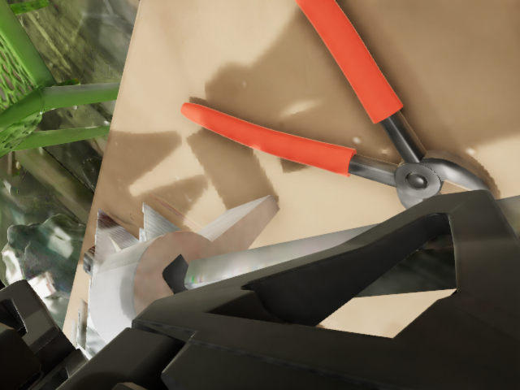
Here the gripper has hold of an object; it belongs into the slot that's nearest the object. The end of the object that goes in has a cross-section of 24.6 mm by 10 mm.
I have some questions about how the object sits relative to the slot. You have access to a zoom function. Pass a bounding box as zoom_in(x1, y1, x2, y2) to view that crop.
zoom_in(120, 250, 260, 390)
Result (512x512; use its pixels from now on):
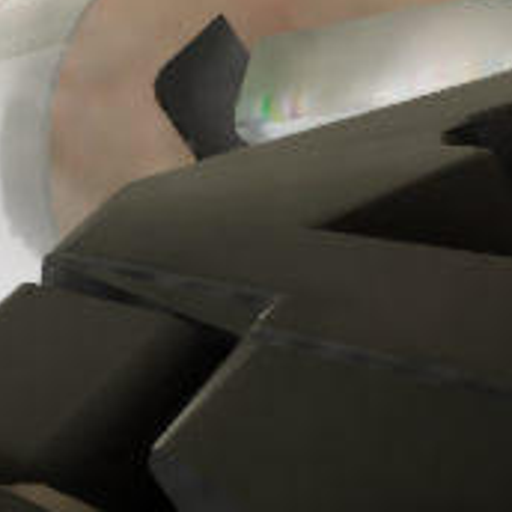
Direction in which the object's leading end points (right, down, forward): [-0.78, 0.23, 0.58]
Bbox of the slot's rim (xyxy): [143, 12, 348, 281]
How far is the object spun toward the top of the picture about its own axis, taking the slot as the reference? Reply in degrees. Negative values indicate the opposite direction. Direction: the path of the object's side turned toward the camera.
-28
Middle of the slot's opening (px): x=250, y=145
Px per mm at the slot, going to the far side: 7.5
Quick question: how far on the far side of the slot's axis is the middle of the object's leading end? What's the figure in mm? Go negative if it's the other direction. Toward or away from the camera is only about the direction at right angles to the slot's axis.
0
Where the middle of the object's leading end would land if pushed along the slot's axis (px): x=253, y=145
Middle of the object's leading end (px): x=321, y=134
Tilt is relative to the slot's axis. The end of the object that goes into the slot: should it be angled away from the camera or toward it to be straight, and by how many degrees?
Away from the camera, 7°
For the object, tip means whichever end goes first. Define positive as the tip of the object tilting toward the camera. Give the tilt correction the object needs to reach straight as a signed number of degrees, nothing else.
-7
